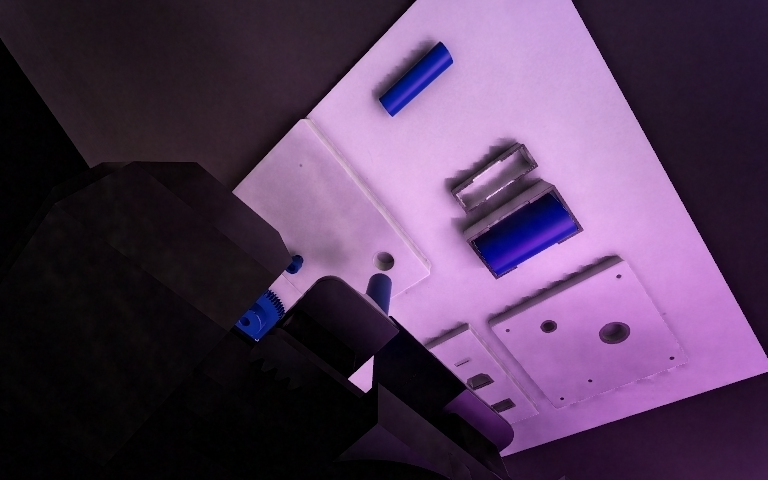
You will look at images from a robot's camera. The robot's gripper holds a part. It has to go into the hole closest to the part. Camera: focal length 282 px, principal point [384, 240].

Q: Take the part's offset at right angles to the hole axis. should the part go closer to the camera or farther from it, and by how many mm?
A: farther from the camera, 3.3 mm

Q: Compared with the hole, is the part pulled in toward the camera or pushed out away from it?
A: Pulled in

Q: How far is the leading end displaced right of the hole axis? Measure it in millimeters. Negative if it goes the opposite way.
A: 2.7

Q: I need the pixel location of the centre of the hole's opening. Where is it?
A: [383, 261]

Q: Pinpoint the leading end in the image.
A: [380, 283]

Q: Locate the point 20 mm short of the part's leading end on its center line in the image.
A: [377, 300]

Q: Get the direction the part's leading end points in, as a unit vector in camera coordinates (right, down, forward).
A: [0.09, -0.37, 0.92]

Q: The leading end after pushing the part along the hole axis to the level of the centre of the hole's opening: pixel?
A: [388, 259]

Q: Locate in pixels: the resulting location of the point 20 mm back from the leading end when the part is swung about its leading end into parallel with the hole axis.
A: [375, 299]
